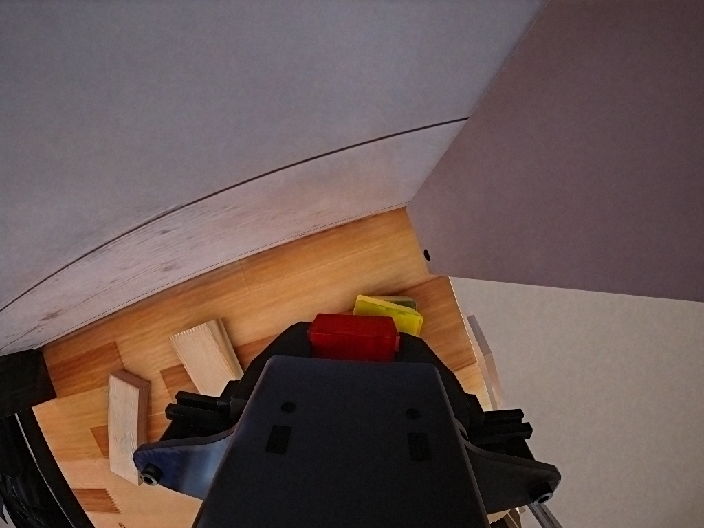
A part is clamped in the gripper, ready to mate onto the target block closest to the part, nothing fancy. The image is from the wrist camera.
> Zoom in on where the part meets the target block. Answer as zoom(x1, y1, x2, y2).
zoom(230, 210, 440, 420)
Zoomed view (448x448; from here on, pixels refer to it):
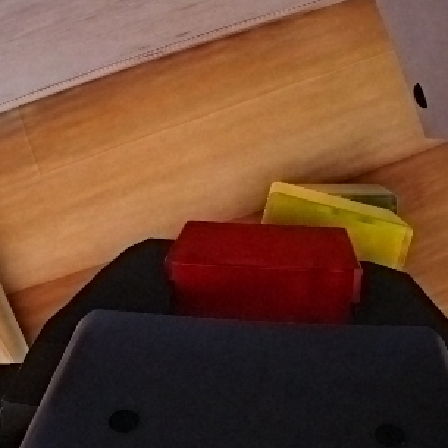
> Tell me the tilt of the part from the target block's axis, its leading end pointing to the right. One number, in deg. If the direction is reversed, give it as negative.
-1
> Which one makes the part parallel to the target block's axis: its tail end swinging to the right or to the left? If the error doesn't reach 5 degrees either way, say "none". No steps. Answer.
none
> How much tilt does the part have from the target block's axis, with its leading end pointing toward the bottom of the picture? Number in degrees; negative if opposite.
-5
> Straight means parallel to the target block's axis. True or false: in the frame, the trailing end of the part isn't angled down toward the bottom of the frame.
False
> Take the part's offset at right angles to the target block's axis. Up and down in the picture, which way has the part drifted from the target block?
Down
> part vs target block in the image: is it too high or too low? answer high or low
low
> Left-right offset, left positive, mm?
12 mm
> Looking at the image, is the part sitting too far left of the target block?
Yes
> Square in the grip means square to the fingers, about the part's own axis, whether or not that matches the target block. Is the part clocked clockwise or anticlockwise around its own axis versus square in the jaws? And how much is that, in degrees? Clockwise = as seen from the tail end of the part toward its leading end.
0 degrees
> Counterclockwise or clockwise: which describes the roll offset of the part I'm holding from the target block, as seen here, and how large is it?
Counterclockwise, 12°.
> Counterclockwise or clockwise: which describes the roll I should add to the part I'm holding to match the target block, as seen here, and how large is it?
Clockwise, 12°.
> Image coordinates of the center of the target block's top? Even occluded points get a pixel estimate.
(323, 281)
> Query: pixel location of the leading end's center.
(262, 295)
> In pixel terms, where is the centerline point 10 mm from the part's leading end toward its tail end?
(261, 313)
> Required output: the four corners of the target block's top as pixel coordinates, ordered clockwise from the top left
(270, 190), (416, 227), (374, 367), (231, 332)
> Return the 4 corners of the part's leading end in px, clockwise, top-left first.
(186, 219), (346, 227), (335, 366), (182, 358)
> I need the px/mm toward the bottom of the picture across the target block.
5.0
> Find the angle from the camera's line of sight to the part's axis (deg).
18
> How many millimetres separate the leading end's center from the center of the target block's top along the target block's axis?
Unclear from nearly end-on: roughly 0 to 13 mm. A look from the side would help.
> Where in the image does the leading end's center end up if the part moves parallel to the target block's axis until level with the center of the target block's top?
(263, 291)
